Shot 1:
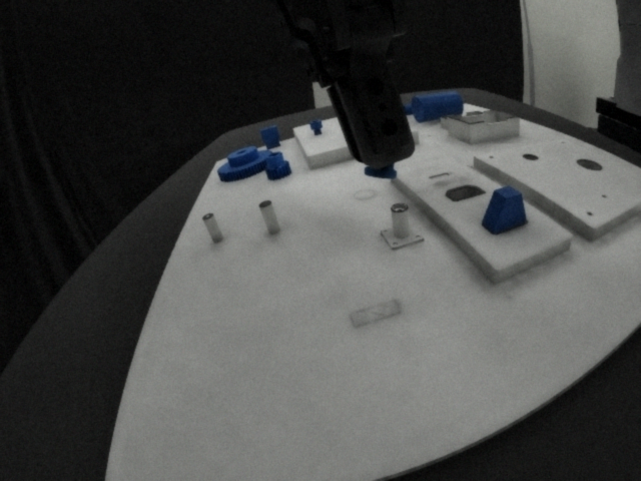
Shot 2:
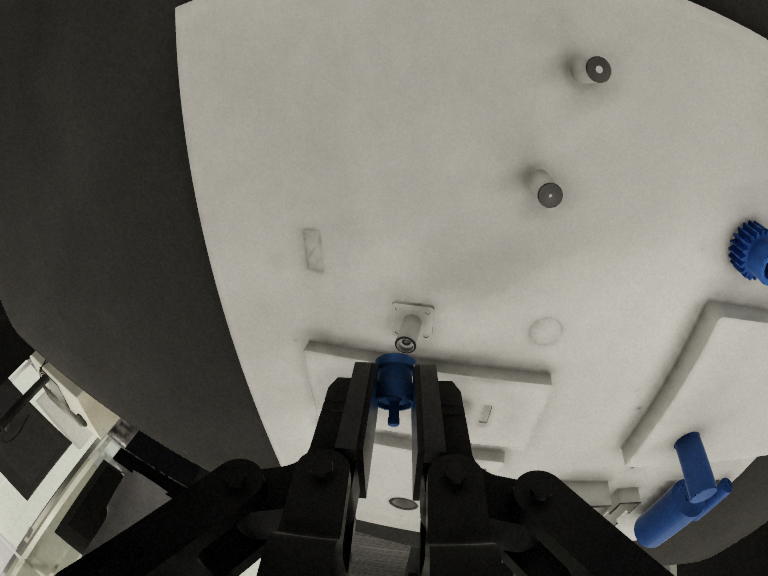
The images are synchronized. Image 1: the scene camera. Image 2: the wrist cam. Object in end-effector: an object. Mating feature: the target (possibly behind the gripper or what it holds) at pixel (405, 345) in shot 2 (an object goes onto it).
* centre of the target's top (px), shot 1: [399, 207]
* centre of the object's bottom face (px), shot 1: [380, 176]
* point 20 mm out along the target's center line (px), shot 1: [395, 167]
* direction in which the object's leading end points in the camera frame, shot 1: [-0.07, 0.93, 0.35]
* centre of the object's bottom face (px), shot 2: [395, 362]
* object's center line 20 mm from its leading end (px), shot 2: [393, 418]
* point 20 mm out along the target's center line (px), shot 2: [394, 382]
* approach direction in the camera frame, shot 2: [0.24, -0.51, 0.83]
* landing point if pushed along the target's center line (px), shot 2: [405, 330]
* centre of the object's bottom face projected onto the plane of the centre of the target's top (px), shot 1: [384, 211]
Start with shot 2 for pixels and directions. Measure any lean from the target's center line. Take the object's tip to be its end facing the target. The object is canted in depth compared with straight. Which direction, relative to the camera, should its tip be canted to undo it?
Away from the camera
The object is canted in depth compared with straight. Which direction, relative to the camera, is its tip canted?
Toward the camera
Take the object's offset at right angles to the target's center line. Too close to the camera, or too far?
Too close.
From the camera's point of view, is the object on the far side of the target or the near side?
The near side
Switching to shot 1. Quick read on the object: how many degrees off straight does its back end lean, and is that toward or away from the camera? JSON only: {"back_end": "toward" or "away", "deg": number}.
{"back_end": "away", "deg": 16}
